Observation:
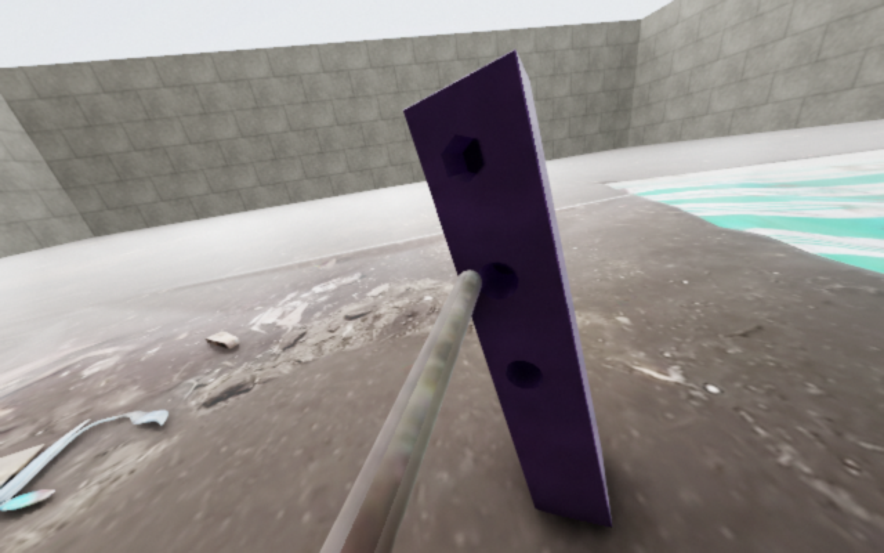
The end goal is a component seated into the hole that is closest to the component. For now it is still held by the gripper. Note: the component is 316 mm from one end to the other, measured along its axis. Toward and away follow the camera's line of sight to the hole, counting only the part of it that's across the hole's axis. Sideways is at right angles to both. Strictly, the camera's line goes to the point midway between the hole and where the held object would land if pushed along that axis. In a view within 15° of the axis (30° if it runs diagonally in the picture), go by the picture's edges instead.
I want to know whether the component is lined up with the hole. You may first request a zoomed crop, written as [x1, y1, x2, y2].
[400, 210, 560, 370]
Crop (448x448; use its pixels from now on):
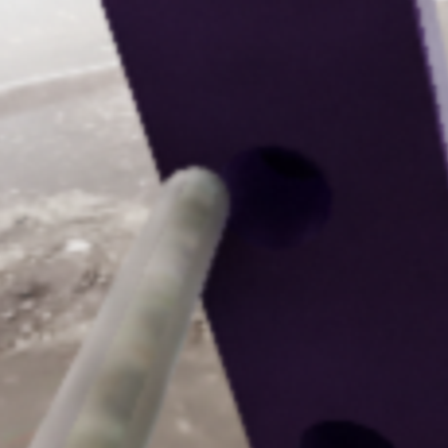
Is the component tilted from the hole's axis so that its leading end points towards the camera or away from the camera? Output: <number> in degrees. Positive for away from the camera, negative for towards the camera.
-3
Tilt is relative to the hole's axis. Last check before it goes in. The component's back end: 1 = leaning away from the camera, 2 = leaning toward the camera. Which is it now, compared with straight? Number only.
1
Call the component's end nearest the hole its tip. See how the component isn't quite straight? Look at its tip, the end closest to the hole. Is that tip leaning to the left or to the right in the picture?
Left
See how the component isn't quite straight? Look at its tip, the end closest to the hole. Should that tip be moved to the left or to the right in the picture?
Right
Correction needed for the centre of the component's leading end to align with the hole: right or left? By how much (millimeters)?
right, 7 mm
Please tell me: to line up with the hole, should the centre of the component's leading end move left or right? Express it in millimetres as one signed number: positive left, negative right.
-7
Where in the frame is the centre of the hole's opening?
[272, 199]
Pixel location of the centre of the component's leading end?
[199, 189]
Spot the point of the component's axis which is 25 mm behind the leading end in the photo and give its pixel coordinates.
[138, 342]
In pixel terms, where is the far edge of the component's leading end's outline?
[187, 212]
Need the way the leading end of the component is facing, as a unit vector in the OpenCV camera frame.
[0.28, -0.50, 0.82]
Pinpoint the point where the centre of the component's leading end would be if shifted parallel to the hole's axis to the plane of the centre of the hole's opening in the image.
[204, 180]
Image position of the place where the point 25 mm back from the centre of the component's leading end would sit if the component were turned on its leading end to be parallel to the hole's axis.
[114, 317]
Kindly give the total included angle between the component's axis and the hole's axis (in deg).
7°
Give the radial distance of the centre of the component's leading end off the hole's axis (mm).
8 mm
